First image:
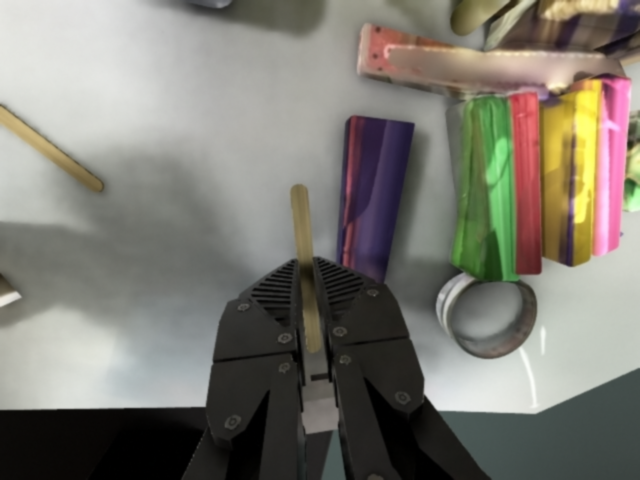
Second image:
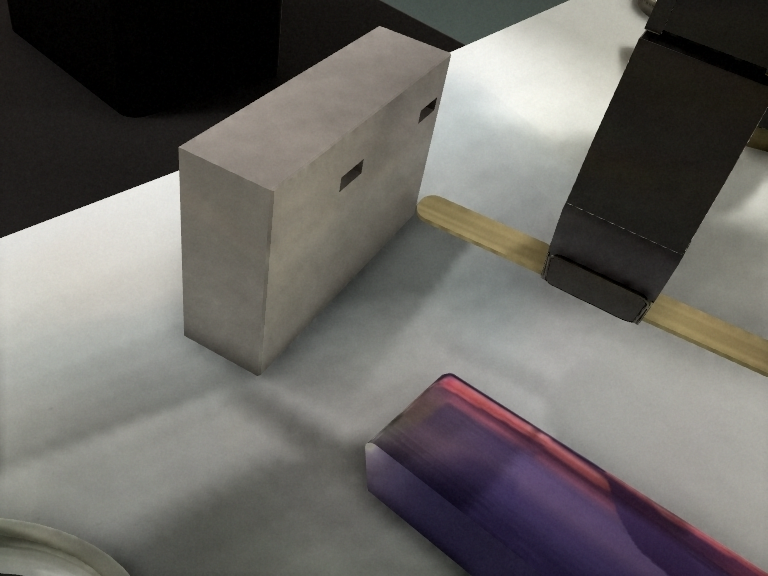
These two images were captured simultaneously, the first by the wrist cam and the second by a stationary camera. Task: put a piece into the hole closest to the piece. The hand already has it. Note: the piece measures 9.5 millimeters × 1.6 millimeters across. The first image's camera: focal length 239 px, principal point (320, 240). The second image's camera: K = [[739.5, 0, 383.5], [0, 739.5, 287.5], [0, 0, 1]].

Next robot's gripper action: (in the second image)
Roll the piece 14 deg clockwise, as seen from its tail end. Move the piece 1.5 mm toward the viewer. Then push it straight in.
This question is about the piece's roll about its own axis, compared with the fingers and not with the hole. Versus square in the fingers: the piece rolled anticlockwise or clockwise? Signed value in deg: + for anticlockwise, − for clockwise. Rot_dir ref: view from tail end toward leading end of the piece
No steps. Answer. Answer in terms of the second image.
14
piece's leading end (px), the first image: (314, 351)
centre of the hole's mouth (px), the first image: (319, 376)
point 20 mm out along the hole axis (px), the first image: (317, 353)
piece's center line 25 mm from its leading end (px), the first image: (311, 320)
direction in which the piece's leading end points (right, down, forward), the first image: [0.07, 0.95, 0.31]
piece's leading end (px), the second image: (419, 203)
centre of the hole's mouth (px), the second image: (351, 175)
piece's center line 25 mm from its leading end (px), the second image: (498, 238)
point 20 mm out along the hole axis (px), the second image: (411, 202)
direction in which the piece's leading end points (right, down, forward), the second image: [-0.86, -0.42, 0.28]
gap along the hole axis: 21.7 mm
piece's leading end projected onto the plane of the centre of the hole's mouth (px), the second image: (354, 174)
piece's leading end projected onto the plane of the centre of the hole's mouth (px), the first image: (317, 376)
